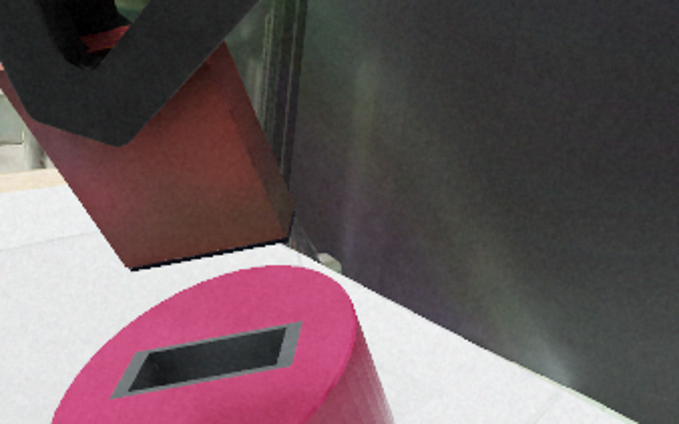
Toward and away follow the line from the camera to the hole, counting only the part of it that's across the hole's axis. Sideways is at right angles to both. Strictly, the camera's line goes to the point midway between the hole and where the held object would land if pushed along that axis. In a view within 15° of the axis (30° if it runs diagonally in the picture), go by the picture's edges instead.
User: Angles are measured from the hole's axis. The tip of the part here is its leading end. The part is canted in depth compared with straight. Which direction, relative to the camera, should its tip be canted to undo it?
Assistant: Toward the camera
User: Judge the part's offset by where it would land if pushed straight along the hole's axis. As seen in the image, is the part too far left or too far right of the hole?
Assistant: Too far right
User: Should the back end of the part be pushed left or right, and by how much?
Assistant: Right, 3°
